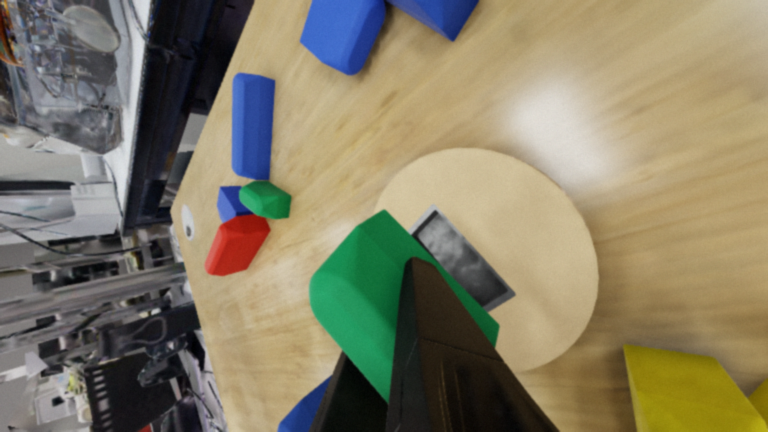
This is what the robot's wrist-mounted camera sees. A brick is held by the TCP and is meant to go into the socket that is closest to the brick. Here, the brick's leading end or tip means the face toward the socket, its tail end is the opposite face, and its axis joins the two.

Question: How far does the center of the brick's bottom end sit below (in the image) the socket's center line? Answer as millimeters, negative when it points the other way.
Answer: -10.4
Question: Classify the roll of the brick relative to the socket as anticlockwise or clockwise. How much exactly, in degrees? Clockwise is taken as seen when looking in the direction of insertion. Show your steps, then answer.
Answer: Across its leading end, its midline runs from [366, 229] to [471, 339]
Matched to the socket, that would run from [365, 231] to [473, 338]
So it's rolled about 2° clockwise
Answer: 2 degrees clockwise
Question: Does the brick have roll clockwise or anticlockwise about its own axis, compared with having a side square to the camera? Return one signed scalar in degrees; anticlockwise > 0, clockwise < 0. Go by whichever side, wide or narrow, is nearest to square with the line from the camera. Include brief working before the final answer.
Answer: Across its leading end, its midline runs from [366, 229] to [471, 339]
Square to the camera, that would run from [361, 238] to [481, 333]
So it's rolled about 11° clockwise
Answer: -11
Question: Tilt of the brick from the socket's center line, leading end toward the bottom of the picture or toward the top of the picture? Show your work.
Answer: Leading end at [416, 282]
30 mm back along its center line: [380, 331]
If it were straight, that would be at [372, 311]
The difference has a component of 18.1 px toward the bottom of the picture
At about 2.7 px/mm, that's 18.1 / 2.7 = 6.7 mm
Its tail end leans asin(6.7 / 30) = 13° that way, so its leading end points toward the top of the picture
Answer: up
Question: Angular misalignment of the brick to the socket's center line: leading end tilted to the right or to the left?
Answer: left
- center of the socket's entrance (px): [451, 261]
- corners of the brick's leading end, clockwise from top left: [384, 207], [501, 326], [446, 350], [352, 248]
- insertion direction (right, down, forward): [0.61, -0.12, 0.78]
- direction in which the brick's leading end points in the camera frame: [0.52, -0.35, 0.78]
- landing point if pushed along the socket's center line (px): [466, 249]
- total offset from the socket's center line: 14.0 mm
